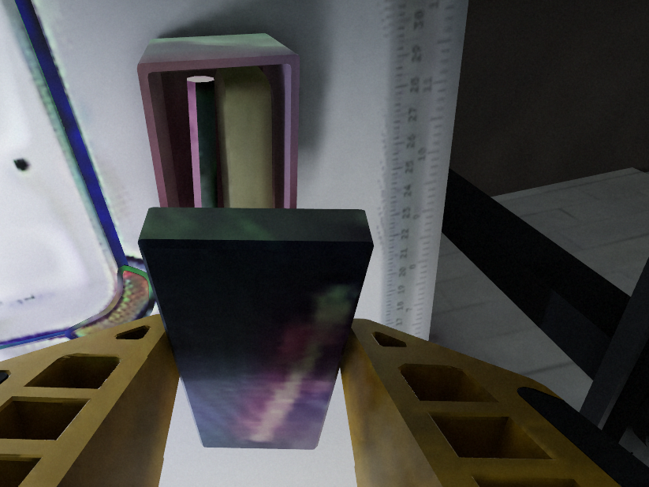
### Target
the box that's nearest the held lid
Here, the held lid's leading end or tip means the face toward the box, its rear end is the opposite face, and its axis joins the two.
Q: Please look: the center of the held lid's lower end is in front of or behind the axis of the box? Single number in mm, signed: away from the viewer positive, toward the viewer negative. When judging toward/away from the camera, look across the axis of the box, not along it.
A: 20.1
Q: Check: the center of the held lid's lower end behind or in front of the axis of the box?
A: behind
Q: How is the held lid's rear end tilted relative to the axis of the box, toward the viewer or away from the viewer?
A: away
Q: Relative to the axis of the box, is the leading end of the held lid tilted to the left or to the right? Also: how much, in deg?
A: right, 12 degrees
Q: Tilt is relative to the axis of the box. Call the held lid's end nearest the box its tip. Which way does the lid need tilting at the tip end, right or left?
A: Left
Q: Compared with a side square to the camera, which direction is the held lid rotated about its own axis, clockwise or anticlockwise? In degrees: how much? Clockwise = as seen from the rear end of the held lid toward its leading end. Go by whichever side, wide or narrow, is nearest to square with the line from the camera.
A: anticlockwise, 1 degree
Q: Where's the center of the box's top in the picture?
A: [234, 248]
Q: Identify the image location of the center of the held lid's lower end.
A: [258, 349]
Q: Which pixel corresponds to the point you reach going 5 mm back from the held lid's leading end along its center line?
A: [257, 370]
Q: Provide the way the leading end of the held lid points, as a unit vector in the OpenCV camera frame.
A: [0.02, -0.65, 0.76]
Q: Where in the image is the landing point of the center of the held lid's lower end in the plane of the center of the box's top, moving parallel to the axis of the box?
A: [249, 303]
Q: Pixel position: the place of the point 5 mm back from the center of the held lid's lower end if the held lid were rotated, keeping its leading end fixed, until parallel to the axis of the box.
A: [262, 367]
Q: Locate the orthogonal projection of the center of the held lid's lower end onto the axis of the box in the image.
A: [242, 290]
